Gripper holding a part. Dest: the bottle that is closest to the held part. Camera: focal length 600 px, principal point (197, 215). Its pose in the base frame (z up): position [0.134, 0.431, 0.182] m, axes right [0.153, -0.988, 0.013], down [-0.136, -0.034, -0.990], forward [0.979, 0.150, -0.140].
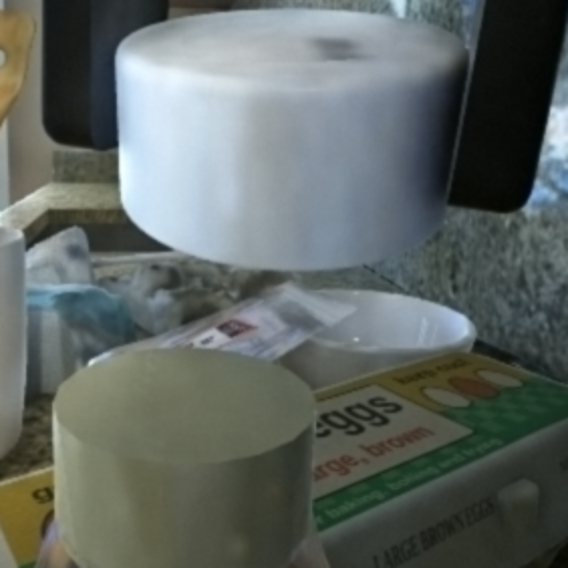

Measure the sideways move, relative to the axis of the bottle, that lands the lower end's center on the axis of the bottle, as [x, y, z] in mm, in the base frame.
[-1.3, 12.1, 0.0]
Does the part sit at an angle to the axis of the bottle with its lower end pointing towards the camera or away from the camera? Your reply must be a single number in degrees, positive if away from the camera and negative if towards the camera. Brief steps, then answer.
If it were straight, the part would be seen about 85° from end-on
It's seen about 65° from end-on
Its rear end leans 85 - 65 = 20° towards the camera, so its lower end points away from the camera
Final answer: 20
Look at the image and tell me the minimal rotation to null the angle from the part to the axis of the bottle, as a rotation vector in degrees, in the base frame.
[-1, 20, 0]
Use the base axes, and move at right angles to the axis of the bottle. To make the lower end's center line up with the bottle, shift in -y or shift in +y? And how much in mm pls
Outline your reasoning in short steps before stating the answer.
Move right ≈ -12.1 mm, along [0.09, -1.00, 0.00]
Move away from the camera ≈ -0.2 mm, along [1.00, 0.09, 0.00]
y: -12.1 × -1.0 + -0.2 × 0.09 = 12.1 mm
Final answer: 12.1 mm +y
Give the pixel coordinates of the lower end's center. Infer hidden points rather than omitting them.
(280, 185)
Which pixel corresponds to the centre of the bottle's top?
(184, 392)
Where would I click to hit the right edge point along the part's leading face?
(442, 185)
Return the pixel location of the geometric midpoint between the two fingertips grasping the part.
(274, 167)
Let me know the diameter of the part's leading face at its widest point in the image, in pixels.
327
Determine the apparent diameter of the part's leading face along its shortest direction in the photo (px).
142
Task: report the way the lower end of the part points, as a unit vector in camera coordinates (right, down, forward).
[0.03, 0.88, 0.47]
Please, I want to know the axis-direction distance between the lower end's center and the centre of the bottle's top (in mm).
28.7
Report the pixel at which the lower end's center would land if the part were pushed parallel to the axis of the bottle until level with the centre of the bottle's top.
(273, 395)
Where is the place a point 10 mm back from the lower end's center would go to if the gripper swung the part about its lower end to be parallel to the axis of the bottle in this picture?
(282, 107)
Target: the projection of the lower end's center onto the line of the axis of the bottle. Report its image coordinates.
(186, 184)
